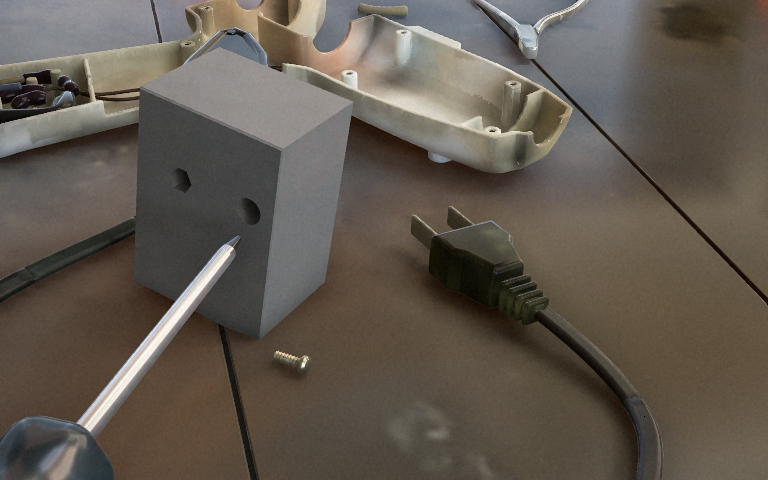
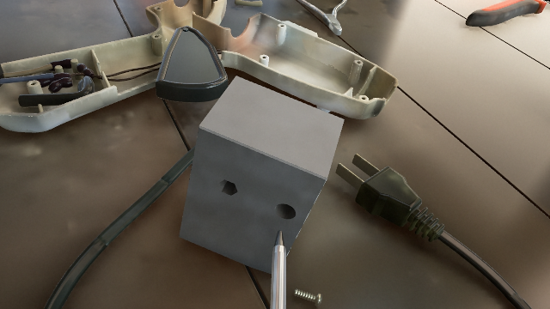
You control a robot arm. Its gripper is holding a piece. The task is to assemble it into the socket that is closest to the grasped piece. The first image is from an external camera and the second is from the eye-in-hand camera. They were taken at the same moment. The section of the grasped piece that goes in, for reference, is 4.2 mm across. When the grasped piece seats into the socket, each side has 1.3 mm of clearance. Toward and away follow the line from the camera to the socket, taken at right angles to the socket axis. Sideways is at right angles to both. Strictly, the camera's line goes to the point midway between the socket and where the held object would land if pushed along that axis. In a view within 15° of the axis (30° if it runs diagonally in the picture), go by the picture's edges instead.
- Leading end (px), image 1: [238, 238]
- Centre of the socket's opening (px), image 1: [248, 211]
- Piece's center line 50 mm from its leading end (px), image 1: [145, 356]
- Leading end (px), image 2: [279, 231]
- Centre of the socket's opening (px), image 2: [285, 211]
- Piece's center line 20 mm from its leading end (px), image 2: [278, 286]
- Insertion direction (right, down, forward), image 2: [0.28, -0.61, 0.74]
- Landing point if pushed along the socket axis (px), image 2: [283, 221]
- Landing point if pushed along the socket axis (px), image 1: [249, 230]

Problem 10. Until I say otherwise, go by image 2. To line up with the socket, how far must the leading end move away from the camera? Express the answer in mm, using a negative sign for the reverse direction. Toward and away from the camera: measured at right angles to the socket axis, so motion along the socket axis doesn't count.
-5.0

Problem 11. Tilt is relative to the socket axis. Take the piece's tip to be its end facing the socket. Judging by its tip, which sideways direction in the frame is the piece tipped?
Left

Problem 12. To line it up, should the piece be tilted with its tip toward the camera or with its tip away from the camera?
Tilt it 4° with its tip toward the camera.

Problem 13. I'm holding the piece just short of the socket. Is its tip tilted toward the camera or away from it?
Away from the camera.

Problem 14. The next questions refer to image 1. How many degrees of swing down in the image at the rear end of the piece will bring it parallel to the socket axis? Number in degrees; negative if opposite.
-9

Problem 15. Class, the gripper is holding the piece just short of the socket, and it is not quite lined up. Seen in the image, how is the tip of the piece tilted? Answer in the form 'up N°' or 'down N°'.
up 9°

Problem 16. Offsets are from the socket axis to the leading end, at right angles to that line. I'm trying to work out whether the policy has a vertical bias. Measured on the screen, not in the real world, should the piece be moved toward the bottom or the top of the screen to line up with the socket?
Top

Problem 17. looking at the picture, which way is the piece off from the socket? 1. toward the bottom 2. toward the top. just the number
1
